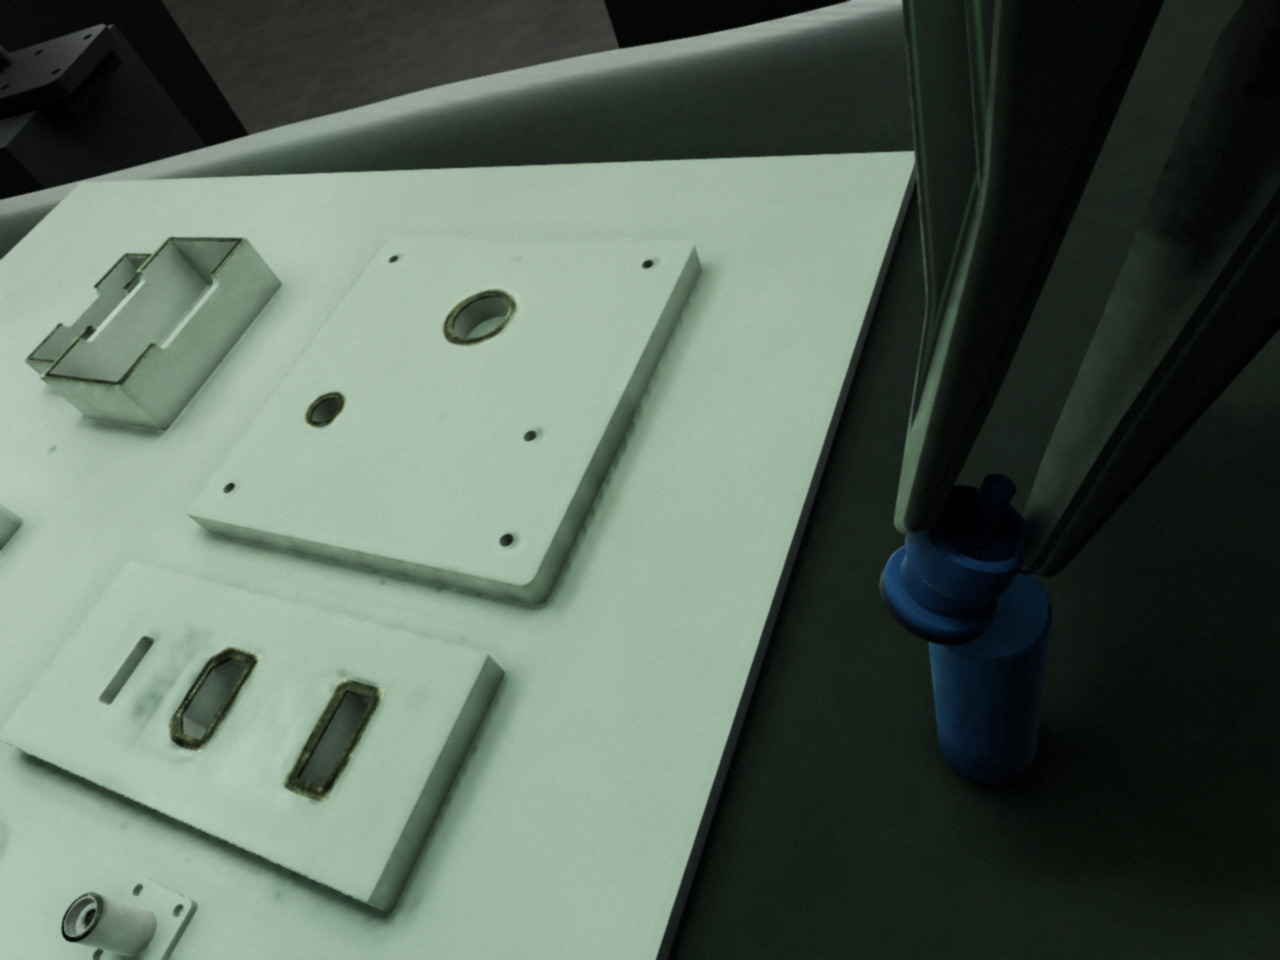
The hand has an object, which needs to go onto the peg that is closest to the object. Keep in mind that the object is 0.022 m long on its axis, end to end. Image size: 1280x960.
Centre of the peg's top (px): [987, 606]
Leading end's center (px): [933, 599]
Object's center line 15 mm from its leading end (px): [976, 524]
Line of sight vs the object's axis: 42°
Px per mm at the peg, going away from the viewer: 6.6
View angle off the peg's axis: 28°
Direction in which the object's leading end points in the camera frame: [-0.09, 0.68, 0.73]
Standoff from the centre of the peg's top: 8 mm
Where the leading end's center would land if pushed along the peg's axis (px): [936, 626]

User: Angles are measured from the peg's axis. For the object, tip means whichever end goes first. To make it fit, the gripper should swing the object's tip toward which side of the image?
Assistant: Right

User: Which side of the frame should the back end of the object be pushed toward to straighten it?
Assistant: Left

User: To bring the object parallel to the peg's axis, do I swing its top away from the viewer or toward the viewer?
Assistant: Toward

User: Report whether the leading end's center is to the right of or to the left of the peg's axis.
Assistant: Left

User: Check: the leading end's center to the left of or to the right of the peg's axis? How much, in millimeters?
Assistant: 7 mm left

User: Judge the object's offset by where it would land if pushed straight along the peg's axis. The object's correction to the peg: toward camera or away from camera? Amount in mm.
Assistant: Away from camera, 3 mm.
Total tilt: 23°
